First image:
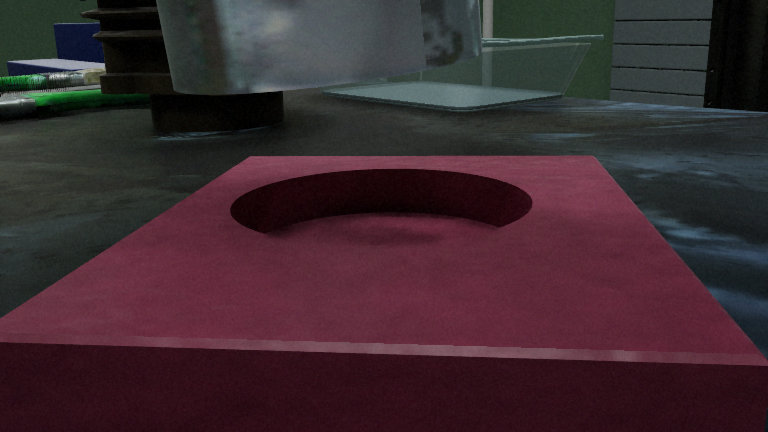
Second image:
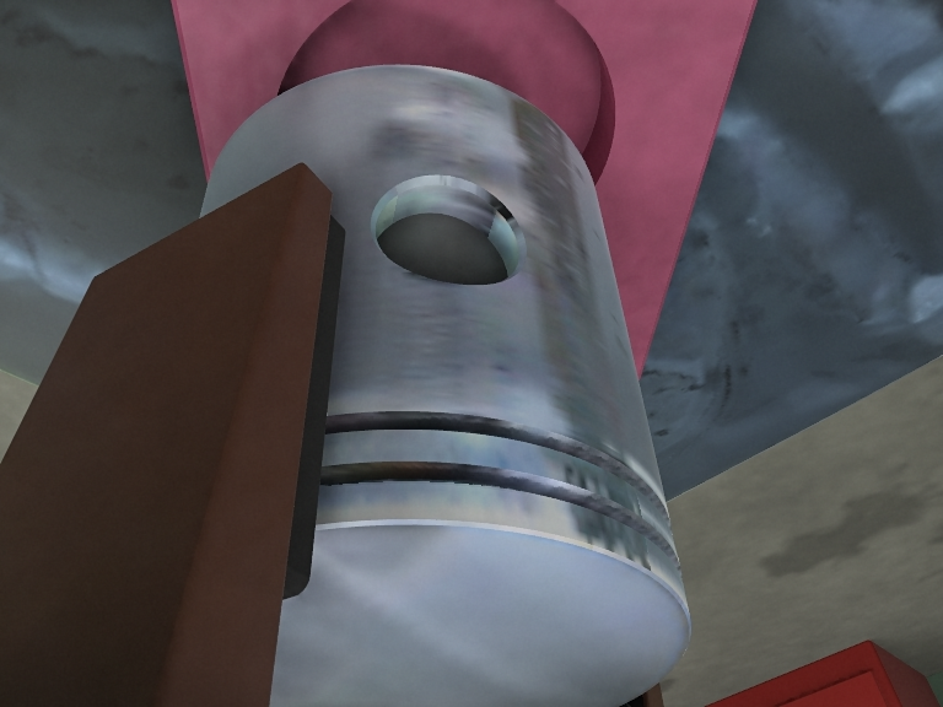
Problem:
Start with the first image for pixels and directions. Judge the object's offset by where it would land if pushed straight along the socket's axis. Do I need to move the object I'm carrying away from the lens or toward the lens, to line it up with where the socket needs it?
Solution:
I need to move it toward the lens.
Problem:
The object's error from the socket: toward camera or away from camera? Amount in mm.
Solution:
Away from camera, 2 mm.
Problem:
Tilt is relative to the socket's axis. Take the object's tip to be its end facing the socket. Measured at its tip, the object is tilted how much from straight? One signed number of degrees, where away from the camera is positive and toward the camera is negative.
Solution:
+2°
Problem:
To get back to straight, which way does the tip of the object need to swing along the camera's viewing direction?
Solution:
Toward the camera
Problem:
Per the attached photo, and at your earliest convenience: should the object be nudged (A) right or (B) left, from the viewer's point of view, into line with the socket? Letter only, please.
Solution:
A
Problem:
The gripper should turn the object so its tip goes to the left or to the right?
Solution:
So the tip goes to the left.
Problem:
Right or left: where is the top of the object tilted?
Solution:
left
